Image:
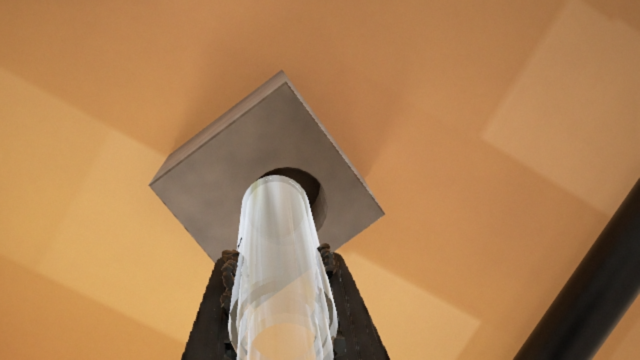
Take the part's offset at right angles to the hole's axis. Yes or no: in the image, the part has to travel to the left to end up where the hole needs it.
No
